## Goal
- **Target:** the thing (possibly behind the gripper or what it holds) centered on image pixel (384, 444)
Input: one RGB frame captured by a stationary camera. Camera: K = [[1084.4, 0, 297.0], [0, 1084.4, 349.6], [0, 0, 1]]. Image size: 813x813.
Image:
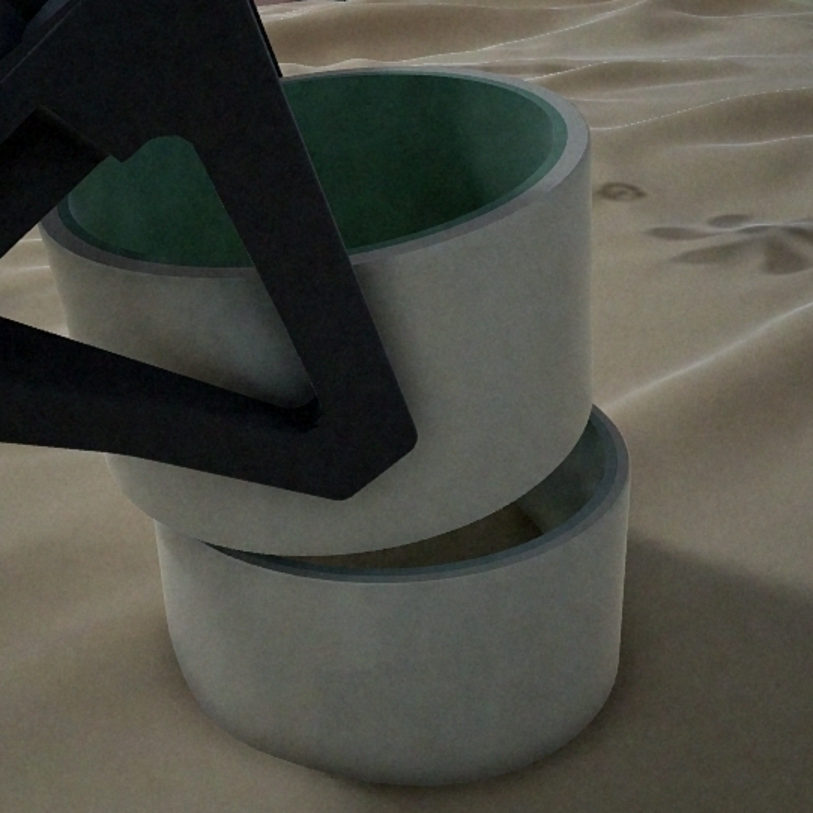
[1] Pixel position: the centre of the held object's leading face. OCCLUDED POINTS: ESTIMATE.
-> (342, 393)
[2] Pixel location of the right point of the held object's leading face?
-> (588, 367)
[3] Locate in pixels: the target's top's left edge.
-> (148, 453)
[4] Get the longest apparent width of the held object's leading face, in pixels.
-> 492 px
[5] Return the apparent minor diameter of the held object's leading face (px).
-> 270 px
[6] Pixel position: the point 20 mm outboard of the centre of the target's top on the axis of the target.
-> (381, 341)
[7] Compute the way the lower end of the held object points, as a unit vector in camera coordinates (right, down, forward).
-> [0.14, 0.85, 0.50]
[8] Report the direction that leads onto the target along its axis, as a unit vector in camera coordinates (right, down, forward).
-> [0.06, 0.92, 0.39]
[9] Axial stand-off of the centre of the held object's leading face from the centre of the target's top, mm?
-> 8.6 mm
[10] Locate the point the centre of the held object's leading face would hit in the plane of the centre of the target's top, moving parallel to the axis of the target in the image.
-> (344, 436)
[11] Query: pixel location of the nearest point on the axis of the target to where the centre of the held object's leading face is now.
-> (383, 401)
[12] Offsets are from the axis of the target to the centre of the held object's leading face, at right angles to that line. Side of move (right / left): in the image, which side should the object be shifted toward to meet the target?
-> Right
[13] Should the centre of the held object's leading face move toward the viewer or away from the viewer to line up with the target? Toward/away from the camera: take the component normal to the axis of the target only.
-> toward
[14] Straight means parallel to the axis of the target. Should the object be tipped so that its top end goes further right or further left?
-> right
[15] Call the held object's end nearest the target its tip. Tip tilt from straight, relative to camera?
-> 7° away from the camera.
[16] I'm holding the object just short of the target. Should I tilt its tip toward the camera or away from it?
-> Toward the camera.
